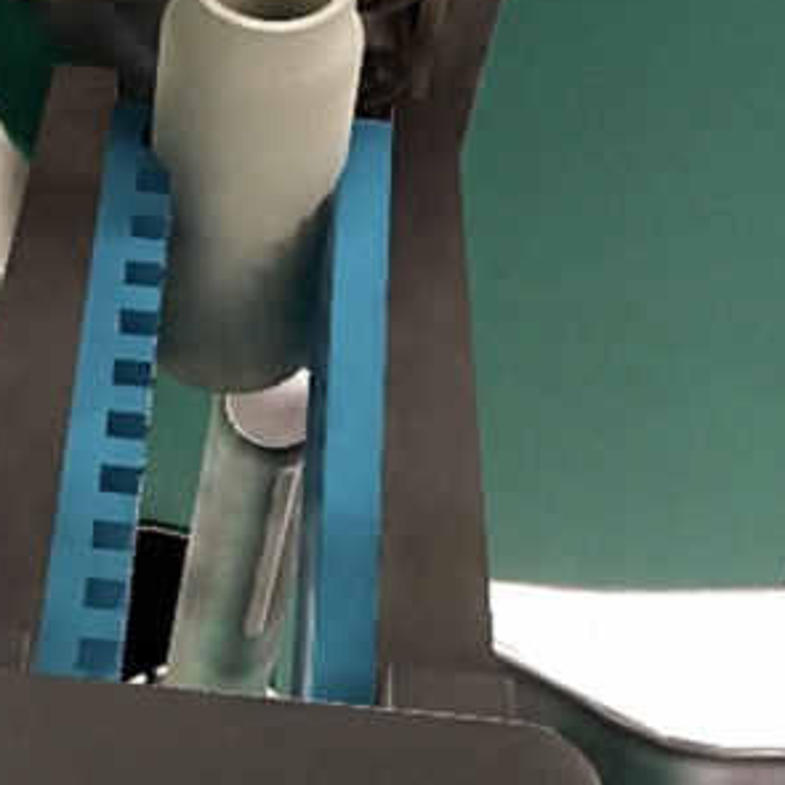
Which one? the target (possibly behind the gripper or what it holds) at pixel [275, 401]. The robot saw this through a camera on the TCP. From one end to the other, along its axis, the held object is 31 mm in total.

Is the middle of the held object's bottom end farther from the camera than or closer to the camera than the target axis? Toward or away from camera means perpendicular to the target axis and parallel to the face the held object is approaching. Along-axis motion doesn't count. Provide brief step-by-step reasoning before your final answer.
Leading end at (227, 326), target at (275, 401)
Gap along the axis ≈ 5.6 mm
Pushed straight on, it lands at (219, 371)
Its miss has a component of 18.6 px farther from the camera
Scale that way ≈ 14.37 px/mm
Offset = 18.6 / 14.37 = 1.3 mm
=> Farther

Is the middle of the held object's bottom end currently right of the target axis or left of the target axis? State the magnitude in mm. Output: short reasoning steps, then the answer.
Leading end at (227, 326), target at (275, 401)
Gap along the axis ≈ 5.6 mm
Pushed straight on, it lands at (219, 371)
Its miss has a component of 60.5 px left
Scale that way ≈ 16.39 px/mm
Offset = 60.5 / 16.39 = 3.7 mm
=> 3.7 mm left

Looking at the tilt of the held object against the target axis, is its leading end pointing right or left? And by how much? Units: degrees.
2° right

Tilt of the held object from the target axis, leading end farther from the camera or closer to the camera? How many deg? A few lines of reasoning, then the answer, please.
Leading end at (227, 326)
20 mm back along its center line: (254, 101)
If it were straight, that would be at (260, 147)
The difference has a component of 47.0 px farther from the camera
At about 15.19 px/mm, that's 47.0 / 15.19 = 3.1 mm
Its rear end leans asin(3.1 / 20) = 9° that way, so its leading end points closer to the camera
=> 9° closer
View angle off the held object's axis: 39°
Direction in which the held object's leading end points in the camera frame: [-0.08, 0.65, 0.75]
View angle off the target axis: 29°
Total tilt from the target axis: 9°
